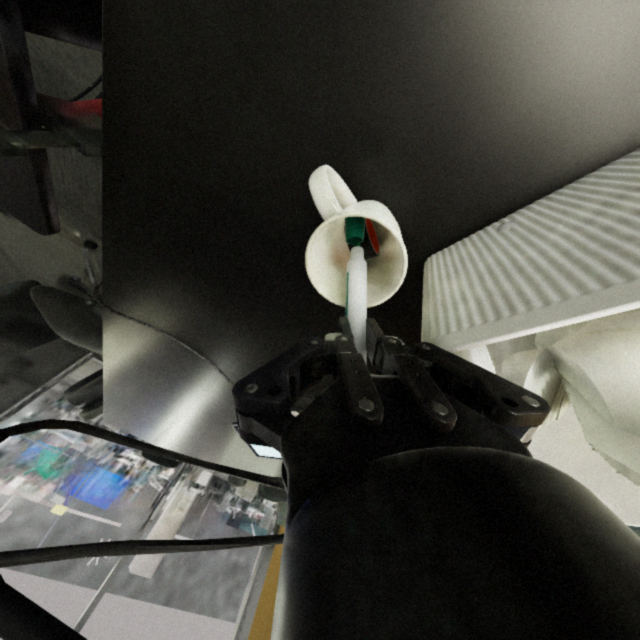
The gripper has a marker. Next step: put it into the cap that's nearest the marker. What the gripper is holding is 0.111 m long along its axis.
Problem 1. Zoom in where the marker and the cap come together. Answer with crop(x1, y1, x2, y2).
crop(310, 210, 410, 310)
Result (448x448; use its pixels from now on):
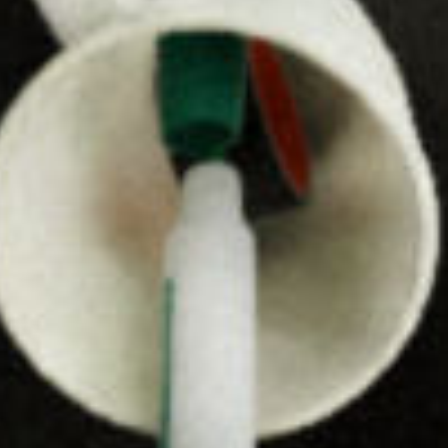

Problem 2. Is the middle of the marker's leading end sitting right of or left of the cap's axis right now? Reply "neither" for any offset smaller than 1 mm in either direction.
Right

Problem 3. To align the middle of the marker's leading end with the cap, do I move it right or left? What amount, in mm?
Left, 2.4 mm

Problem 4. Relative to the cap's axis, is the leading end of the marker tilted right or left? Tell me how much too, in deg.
Left, 0.8°

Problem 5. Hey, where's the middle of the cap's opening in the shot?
x=200, y=136

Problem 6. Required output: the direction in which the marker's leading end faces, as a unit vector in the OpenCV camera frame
[0.06, -0.97, 0.22]

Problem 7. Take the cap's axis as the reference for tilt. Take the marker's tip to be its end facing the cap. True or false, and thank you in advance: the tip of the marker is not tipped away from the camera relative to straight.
False

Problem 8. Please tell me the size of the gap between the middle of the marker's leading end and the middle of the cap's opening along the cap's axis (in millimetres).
3.0 mm

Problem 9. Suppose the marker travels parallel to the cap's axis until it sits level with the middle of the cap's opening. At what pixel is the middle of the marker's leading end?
x=212, y=132

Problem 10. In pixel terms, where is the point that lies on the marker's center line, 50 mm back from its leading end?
x=207, y=375

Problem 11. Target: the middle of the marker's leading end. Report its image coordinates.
x=211, y=146

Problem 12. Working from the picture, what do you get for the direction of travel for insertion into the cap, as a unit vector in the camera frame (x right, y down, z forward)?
[0.05, -0.99, 0.12]

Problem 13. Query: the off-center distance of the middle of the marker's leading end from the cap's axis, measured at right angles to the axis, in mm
3.0 mm
